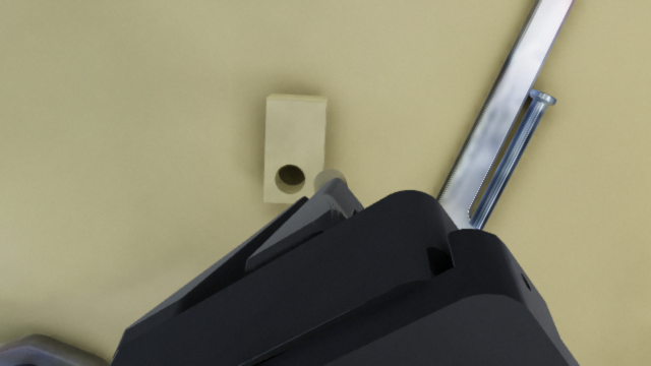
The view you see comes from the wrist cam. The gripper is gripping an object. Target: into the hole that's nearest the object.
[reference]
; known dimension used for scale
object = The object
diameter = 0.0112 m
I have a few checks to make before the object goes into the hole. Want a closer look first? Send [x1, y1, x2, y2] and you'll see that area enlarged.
[270, 70, 440, 240]
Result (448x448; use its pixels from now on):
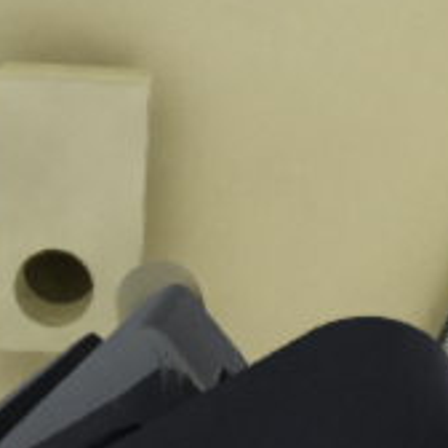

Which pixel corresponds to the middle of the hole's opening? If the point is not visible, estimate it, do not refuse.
(53, 288)

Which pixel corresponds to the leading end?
(158, 298)

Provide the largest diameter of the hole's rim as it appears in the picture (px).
80 px

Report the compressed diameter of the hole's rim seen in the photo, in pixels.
77 px

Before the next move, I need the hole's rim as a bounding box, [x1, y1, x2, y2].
[14, 249, 93, 327]

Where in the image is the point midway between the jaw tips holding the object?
(160, 350)

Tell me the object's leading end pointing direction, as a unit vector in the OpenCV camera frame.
[-0.08, -0.44, 0.89]

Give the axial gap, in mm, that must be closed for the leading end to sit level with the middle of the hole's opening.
Unclear when looking along the axis: roughly 14 to 39 mm. A side view would help.

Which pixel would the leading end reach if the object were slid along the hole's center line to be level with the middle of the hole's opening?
(159, 254)

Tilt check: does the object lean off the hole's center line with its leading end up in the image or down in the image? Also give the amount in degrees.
Unclear from this view: probably between 29° up and 6° down. A closer look or another angle would help.

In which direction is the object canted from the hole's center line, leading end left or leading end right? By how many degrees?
Unclear from this view: probably between 14° left and 22° right. I'd look again from closer, or from another side.

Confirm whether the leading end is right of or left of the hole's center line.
Right

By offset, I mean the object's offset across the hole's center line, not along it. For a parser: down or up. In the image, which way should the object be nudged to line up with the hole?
down
